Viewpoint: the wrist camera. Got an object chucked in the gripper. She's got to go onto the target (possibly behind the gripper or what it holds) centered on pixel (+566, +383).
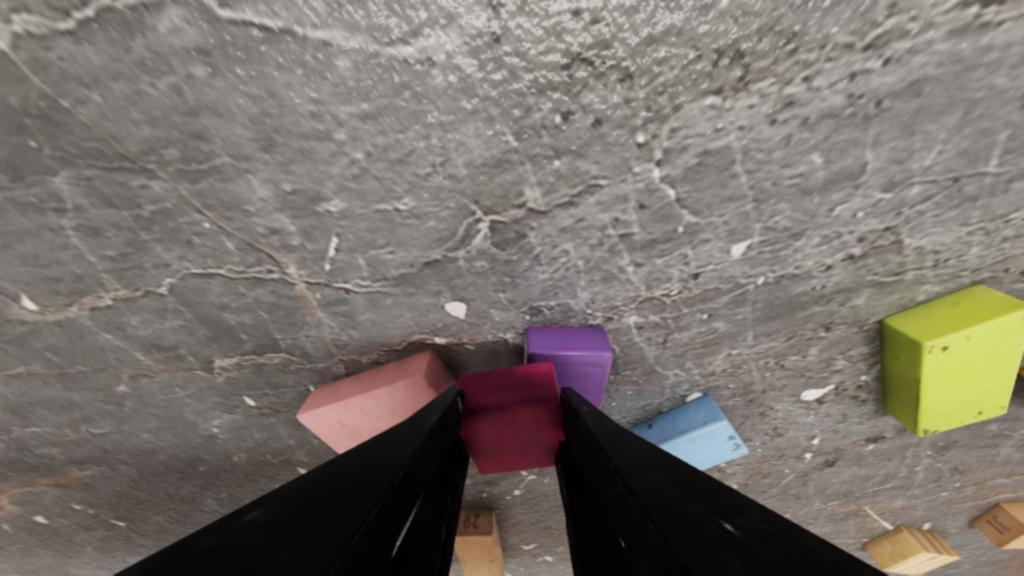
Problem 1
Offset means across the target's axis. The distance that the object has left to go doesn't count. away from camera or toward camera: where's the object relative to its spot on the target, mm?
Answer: toward camera, 5.1 mm
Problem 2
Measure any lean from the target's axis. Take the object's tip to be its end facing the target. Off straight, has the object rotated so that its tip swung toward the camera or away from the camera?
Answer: Away from the camera
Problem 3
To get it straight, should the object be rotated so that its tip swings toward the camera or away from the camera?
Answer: Toward the camera
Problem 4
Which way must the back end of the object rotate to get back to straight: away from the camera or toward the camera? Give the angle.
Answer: Away from the camera, 2°
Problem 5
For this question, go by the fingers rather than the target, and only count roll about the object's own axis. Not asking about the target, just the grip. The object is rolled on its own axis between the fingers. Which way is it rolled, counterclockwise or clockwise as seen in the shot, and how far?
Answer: Counterclockwise, 12°
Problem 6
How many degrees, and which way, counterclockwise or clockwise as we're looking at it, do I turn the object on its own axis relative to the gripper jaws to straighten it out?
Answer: 12 degrees clockwise
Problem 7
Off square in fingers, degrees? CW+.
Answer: -12°
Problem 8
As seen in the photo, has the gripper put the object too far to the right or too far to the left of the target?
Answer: It has put it too far to the left.
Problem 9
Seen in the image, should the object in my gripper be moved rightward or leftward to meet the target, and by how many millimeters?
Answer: Rightward, 18.6 mm
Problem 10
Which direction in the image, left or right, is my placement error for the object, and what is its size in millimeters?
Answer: Left, 18.6 mm
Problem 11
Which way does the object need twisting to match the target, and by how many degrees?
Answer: Clockwise, 13°
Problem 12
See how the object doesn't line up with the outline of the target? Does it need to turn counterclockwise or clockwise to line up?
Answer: clockwise
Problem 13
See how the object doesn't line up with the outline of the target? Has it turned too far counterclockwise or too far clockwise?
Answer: counterclockwise
